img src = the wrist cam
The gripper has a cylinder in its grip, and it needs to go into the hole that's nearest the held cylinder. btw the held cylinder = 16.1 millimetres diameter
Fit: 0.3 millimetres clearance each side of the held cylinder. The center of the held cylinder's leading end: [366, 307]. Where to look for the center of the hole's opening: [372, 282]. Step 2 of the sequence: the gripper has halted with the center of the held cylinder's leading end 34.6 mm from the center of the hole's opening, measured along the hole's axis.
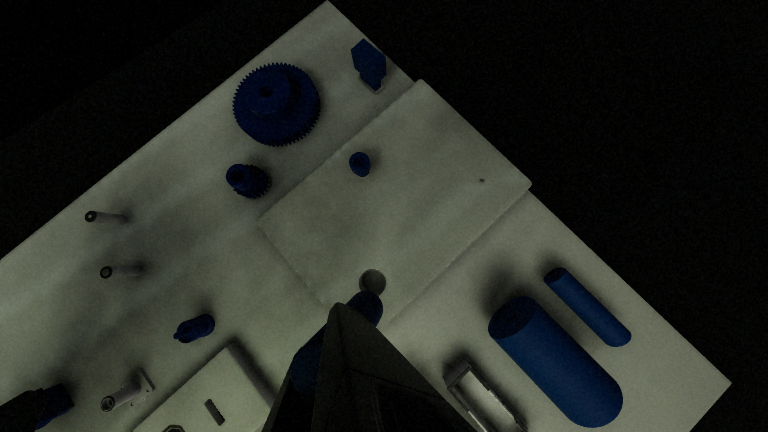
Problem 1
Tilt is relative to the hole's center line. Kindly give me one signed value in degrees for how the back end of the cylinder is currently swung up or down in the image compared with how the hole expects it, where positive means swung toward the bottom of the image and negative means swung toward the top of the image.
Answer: +8°
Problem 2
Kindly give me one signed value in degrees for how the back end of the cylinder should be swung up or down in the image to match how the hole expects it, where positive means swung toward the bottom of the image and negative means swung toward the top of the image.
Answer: -8°
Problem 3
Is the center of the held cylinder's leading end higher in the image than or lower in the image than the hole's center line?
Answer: lower
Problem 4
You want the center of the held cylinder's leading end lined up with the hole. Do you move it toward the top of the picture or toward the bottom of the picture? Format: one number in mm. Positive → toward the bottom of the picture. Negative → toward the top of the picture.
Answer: -6.9
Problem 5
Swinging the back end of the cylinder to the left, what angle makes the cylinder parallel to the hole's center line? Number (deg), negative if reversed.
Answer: -9
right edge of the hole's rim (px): [385, 282]
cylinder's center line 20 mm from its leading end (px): [352, 326]
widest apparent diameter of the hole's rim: 28 px
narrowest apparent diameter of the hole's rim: 27 px
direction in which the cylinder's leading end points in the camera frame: [0.20, 0.01, 0.98]
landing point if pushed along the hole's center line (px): [372, 294]
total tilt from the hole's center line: 12°
